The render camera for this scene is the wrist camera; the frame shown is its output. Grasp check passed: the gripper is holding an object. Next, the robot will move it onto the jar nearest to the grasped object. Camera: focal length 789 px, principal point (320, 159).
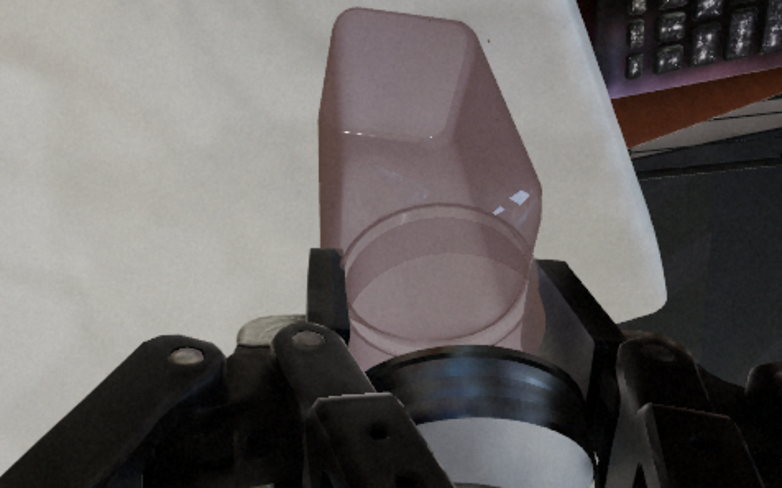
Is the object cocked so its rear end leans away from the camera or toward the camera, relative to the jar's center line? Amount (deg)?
10° away
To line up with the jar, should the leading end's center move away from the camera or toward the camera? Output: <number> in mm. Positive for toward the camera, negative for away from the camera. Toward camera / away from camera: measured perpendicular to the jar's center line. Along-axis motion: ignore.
7.8
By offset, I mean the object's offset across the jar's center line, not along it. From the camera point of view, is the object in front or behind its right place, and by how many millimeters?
Behind, 7.8 mm
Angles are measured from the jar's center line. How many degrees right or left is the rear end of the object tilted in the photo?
2° left.
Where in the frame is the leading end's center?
(457, 416)
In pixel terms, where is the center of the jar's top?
(445, 332)
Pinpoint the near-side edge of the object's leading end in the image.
(445, 344)
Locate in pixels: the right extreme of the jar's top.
(547, 320)
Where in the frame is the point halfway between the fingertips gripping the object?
(430, 298)
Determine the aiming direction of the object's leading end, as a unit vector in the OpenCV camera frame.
[0.03, -0.67, 0.74]
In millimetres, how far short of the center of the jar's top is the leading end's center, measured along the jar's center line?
13.2 mm
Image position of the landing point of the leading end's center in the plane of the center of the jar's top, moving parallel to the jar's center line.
(449, 361)
